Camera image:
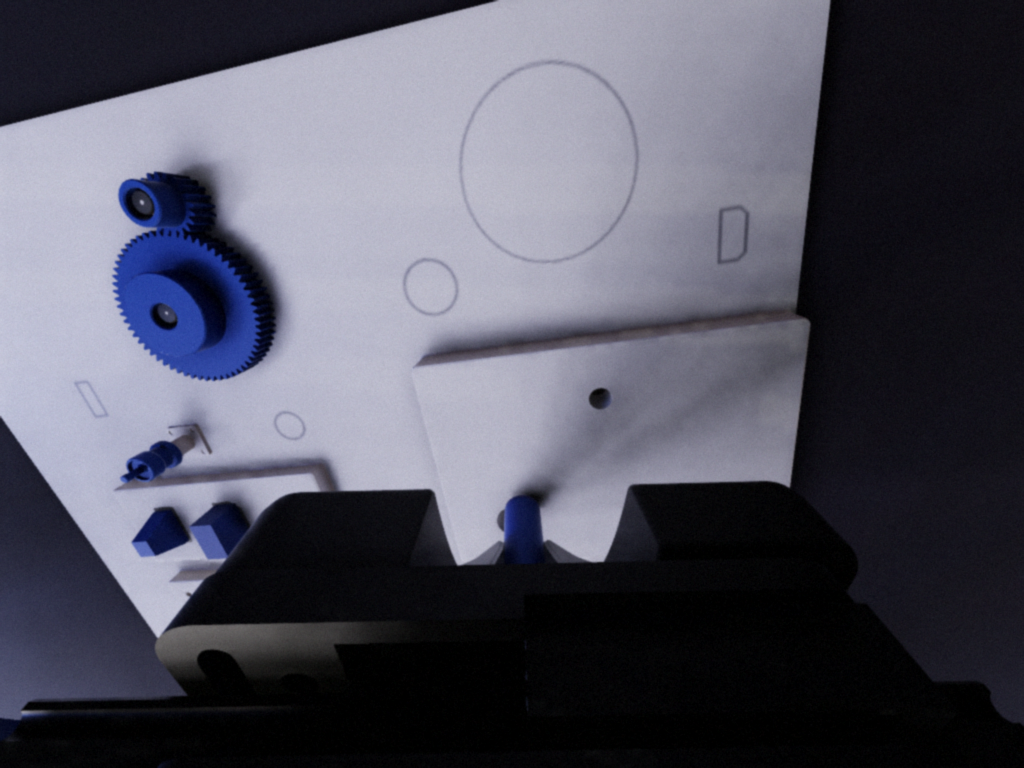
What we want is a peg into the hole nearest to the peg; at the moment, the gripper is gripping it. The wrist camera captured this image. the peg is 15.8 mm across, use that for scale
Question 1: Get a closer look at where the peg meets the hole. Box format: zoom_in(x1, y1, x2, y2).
zoom_in(450, 450, 600, 600)
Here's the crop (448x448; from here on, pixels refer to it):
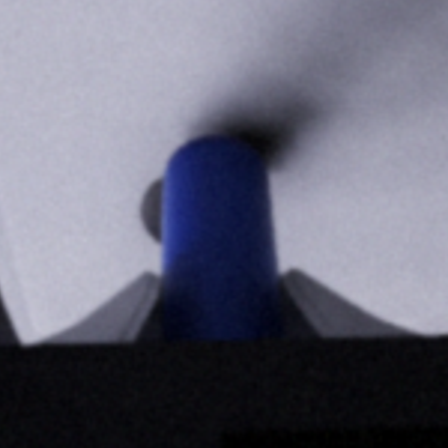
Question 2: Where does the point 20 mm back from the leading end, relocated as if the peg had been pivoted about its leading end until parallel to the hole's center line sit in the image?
(206, 277)
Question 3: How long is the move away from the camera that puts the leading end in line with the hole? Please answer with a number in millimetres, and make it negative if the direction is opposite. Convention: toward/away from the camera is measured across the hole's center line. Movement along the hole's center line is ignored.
11
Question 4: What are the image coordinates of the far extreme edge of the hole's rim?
(189, 255)
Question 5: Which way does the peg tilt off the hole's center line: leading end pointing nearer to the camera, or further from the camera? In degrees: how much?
further, 3.3 deg
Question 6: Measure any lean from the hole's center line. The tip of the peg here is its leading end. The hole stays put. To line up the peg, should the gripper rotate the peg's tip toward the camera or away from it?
Rotate the tip 3.3° toward the camera.
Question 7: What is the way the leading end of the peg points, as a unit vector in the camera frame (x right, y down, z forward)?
[0.00, -0.33, 0.94]
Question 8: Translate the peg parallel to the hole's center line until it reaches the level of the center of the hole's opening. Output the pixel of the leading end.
(217, 159)
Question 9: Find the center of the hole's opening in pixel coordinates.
(194, 214)
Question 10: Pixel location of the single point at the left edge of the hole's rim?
(140, 207)
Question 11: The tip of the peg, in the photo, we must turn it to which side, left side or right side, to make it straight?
right
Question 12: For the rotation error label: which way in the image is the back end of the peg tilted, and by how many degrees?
Right, 4.9°
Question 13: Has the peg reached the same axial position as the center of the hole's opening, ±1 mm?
no
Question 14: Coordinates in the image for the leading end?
(215, 177)
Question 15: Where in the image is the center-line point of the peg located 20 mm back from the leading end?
(220, 272)
